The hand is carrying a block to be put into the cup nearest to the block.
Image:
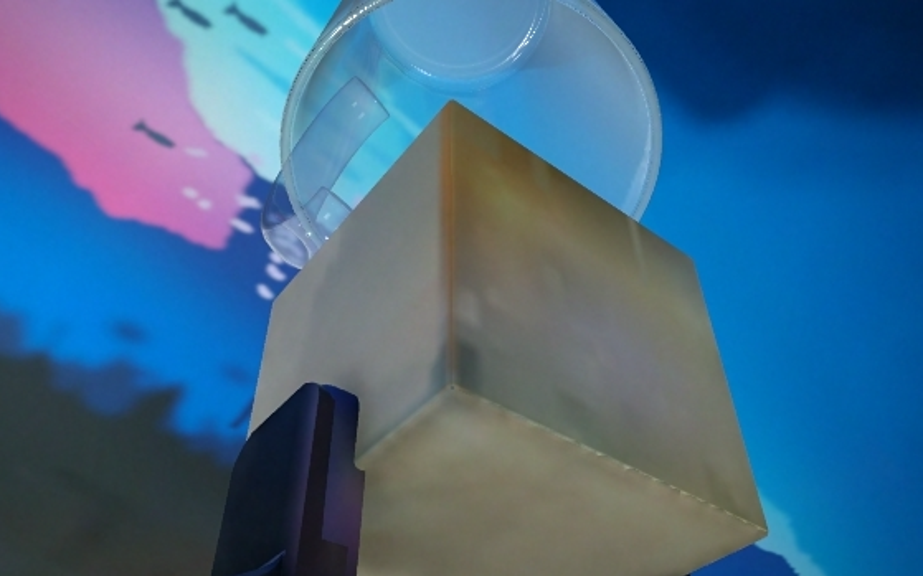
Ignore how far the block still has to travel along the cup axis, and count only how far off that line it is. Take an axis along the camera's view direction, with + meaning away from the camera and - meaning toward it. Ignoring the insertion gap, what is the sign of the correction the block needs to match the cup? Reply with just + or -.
+
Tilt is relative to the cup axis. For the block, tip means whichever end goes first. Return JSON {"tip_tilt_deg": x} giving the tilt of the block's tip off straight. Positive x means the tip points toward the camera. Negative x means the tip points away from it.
{"tip_tilt_deg": 8}
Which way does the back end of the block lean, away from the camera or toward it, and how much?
Away from the camera, 8 degrees.
